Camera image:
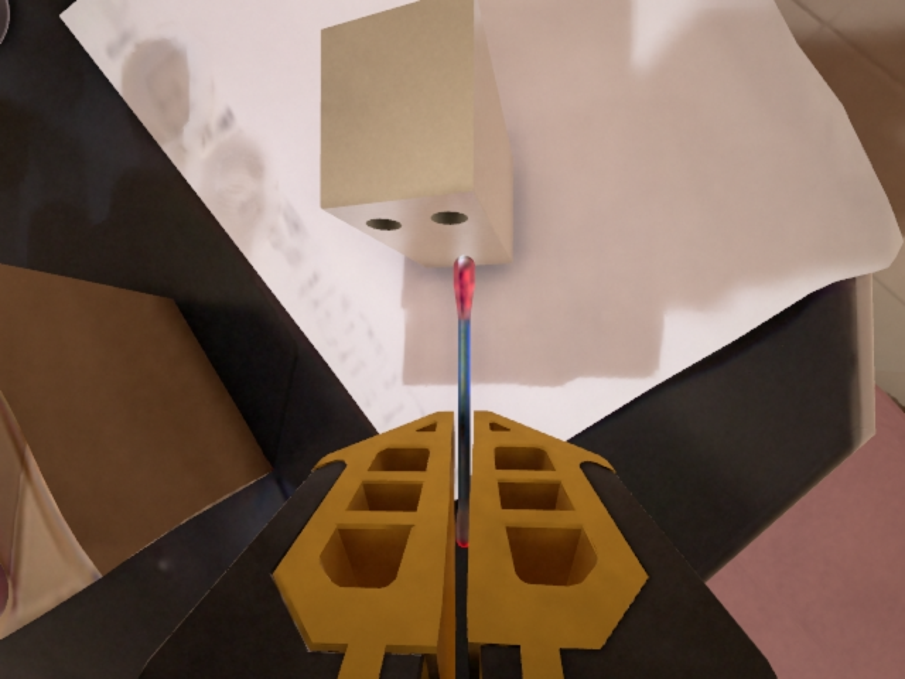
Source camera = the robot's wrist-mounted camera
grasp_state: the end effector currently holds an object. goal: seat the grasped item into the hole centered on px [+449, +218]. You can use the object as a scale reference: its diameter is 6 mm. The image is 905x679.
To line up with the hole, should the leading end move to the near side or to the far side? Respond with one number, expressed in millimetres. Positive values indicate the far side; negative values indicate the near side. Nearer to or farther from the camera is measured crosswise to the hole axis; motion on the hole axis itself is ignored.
-6.7
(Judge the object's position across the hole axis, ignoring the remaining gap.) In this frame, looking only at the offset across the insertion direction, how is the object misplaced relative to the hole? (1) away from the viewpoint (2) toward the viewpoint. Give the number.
1
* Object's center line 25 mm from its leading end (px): [464, 346]
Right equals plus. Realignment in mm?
-4.0 mm
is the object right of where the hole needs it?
yes
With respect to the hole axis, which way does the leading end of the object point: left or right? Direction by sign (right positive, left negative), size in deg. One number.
-0.3
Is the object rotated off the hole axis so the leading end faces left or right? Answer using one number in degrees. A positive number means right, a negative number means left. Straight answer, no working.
-0.3
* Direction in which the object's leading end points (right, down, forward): [0.00, -1.00, 0.00]
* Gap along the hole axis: 7.9 mm
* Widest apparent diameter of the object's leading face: 18 px
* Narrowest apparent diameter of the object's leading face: 4 px
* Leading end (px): [464, 255]
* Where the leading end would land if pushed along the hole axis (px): [464, 226]
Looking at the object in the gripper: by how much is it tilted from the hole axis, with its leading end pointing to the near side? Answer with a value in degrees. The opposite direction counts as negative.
-0.1
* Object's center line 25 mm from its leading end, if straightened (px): [463, 346]
